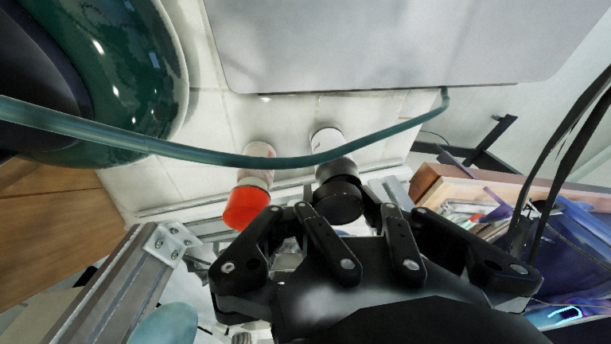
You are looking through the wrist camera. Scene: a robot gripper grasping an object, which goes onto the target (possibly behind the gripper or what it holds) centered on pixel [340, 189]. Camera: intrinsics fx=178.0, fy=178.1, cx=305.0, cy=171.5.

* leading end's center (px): (335, 199)
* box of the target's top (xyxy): [319, 174, 362, 203]
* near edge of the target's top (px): (337, 174)
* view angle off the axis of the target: 48°
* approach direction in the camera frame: [-0.06, -0.65, 0.76]
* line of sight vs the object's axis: 50°
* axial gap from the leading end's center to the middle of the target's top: 9.4 mm
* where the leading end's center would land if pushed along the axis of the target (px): (334, 191)
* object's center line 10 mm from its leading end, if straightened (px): (338, 207)
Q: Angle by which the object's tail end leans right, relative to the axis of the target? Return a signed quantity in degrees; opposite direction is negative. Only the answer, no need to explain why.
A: -4
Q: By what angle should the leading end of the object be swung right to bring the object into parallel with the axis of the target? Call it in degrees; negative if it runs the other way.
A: -4
